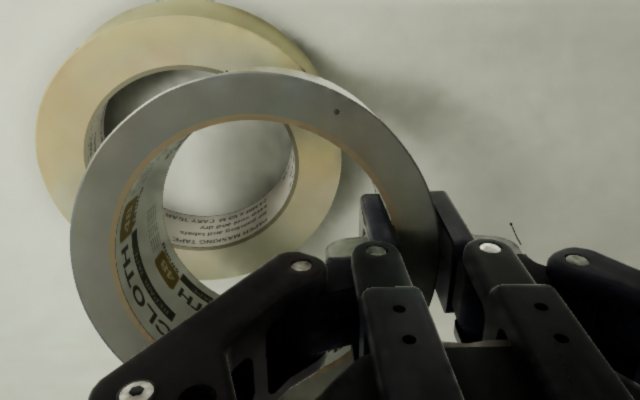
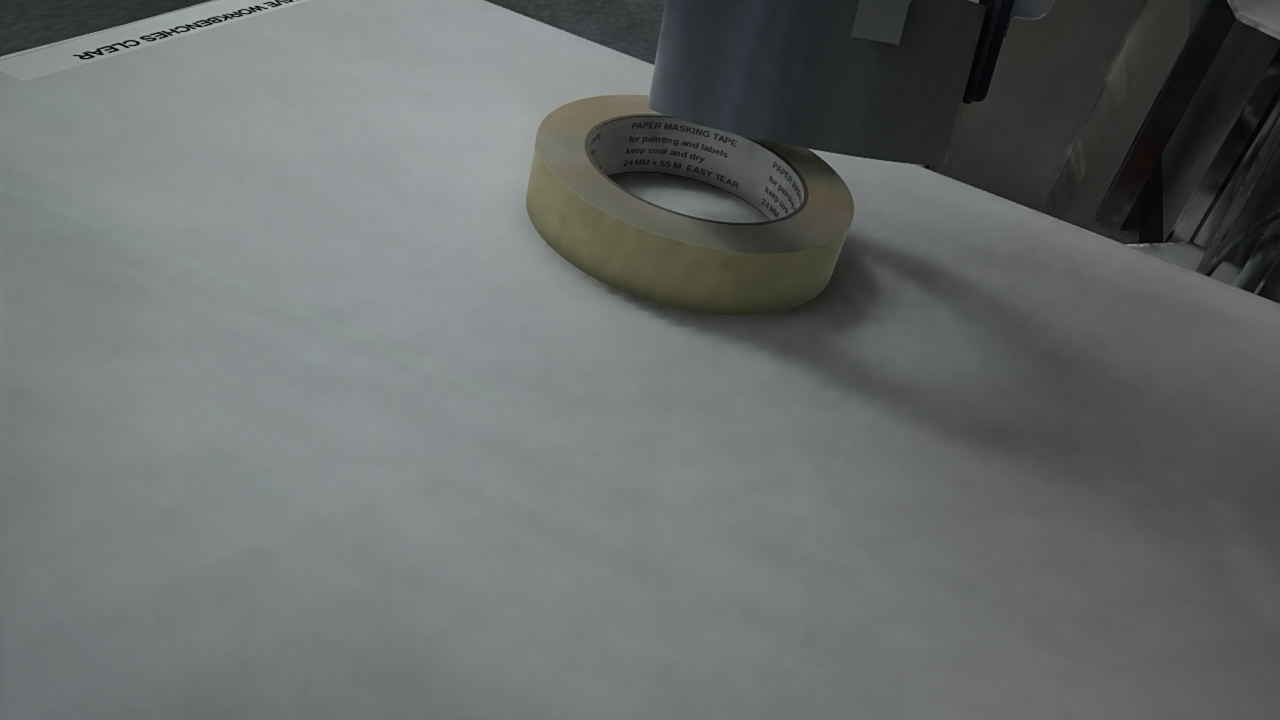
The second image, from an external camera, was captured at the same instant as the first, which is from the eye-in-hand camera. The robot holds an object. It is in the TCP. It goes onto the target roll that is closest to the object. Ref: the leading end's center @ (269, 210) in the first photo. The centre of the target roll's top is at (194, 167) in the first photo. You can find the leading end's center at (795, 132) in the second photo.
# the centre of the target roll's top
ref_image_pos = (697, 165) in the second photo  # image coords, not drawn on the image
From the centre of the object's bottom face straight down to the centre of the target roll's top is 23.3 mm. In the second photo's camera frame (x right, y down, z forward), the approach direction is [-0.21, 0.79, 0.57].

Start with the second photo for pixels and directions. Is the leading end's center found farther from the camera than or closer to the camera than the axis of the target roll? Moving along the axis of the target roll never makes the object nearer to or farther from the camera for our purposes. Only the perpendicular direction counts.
closer
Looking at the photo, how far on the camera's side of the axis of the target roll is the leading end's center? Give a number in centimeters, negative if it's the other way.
0.38
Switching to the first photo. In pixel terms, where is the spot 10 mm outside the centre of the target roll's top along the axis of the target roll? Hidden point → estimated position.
(191, 180)
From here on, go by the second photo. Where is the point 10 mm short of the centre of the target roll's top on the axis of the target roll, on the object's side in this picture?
(704, 139)
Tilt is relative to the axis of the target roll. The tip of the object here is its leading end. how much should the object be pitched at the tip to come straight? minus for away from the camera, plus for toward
-17°
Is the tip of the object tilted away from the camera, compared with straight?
No
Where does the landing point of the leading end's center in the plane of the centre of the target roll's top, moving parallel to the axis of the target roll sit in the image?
(775, 192)
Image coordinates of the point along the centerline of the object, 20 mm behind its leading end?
(808, 72)
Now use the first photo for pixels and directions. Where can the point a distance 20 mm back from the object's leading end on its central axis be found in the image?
(265, 227)
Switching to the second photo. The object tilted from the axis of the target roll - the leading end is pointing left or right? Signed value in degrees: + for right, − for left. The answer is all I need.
5
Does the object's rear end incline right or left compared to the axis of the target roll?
left
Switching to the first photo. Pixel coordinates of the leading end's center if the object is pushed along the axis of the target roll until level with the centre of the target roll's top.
(268, 178)
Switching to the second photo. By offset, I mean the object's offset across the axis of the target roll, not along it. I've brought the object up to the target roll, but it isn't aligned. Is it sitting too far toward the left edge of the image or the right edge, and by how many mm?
The right edge, 29.1 mm
